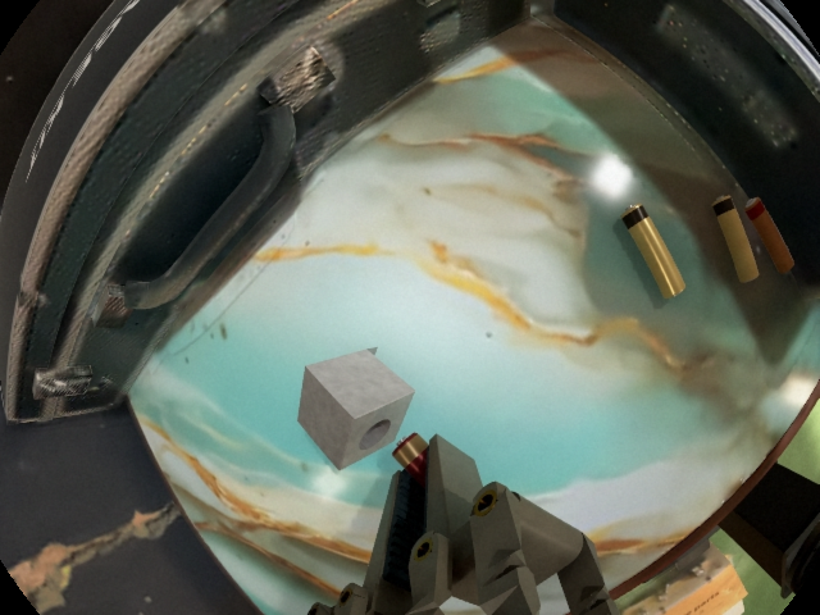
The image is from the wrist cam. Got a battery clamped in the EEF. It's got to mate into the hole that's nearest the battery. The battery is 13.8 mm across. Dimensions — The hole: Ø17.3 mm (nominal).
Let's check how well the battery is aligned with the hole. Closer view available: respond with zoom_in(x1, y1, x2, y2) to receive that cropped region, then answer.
zoom_in(330, 370, 460, 500)
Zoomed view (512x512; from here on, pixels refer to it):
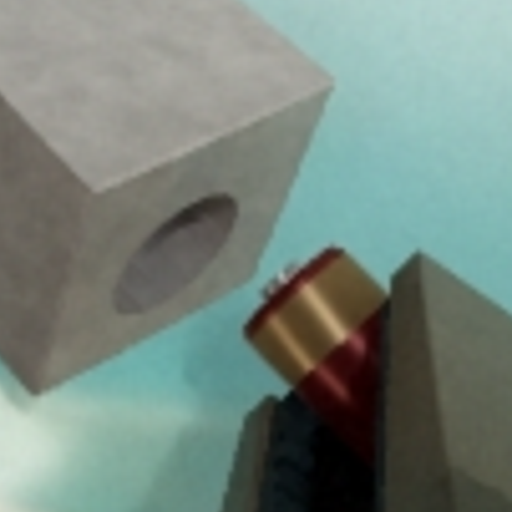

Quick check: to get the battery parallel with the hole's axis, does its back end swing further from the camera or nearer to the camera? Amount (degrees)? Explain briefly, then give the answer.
If it were straight, the battery would be seen about 71° from end-on
It's seen about 84° from end-on
Its back end leans 84 - 71 = 13° further from the camera, so its leading end points nearer to the camera
=> 13 degrees nearer

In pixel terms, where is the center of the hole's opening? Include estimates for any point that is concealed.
(176, 256)

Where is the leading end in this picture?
(277, 276)

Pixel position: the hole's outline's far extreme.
(199, 275)

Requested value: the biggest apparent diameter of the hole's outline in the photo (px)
161

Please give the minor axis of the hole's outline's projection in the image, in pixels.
62

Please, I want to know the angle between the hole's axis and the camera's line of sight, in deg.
68

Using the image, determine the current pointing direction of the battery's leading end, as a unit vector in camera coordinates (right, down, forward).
[-0.69, -0.63, 0.35]

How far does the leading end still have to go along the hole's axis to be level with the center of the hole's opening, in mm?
9.8 mm

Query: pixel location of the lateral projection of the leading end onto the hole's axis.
(239, 317)

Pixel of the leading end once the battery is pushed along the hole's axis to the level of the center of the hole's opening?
(213, 216)
